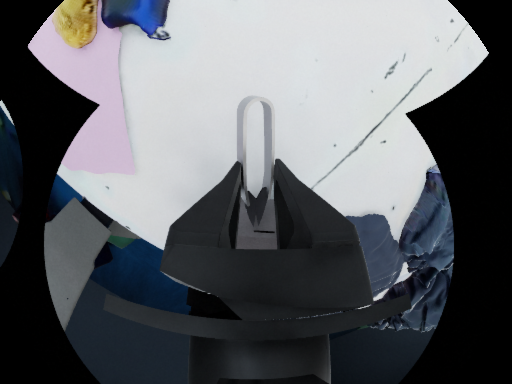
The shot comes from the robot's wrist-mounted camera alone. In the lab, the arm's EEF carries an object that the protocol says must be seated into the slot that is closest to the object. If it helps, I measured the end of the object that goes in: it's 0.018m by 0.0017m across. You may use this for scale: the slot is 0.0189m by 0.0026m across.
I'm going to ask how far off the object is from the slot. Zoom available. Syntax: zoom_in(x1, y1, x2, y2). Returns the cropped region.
zoom_in(200, 150, 300, 250)
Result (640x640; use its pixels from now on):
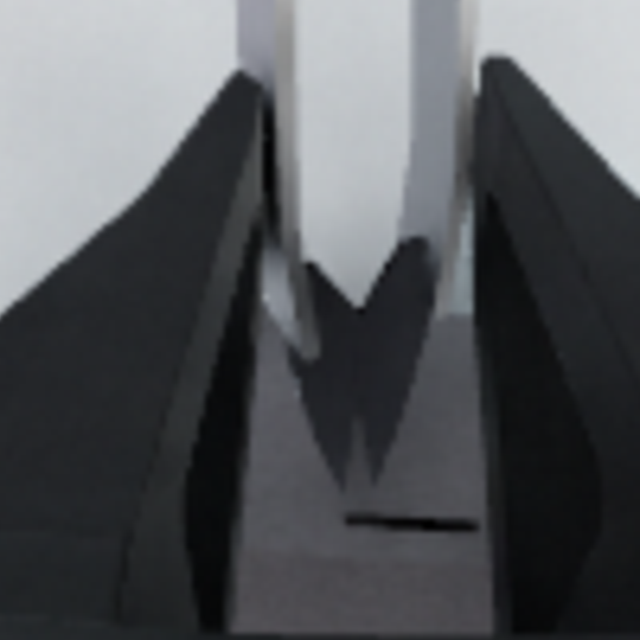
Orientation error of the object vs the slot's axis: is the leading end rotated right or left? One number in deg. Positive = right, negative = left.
0
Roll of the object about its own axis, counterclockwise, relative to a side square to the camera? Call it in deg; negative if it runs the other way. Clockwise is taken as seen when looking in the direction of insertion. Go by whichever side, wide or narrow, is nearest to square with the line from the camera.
+21
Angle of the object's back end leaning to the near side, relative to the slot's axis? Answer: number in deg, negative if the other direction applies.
+3
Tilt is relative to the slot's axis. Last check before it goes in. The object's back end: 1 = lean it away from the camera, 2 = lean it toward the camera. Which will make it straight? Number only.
1
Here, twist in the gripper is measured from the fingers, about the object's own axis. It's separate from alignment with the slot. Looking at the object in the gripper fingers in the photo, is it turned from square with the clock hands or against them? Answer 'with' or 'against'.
against
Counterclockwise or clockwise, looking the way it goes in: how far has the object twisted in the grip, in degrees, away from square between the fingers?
counterclockwise, 21 degrees
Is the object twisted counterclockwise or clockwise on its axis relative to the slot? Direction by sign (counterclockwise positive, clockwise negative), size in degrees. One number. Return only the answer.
+27
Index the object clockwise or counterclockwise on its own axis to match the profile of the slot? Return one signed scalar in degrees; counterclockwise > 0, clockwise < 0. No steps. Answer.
-27
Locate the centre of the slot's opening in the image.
[410, 523]
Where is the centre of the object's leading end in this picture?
[358, 492]
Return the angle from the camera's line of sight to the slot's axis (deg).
45 degrees
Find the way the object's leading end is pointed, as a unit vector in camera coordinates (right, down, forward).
[0.00, 0.80, 0.59]
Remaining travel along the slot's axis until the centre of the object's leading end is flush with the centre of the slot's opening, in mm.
6.0 mm
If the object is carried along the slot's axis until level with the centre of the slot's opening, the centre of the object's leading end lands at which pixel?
[357, 523]
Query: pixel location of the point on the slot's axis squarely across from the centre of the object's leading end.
[412, 492]
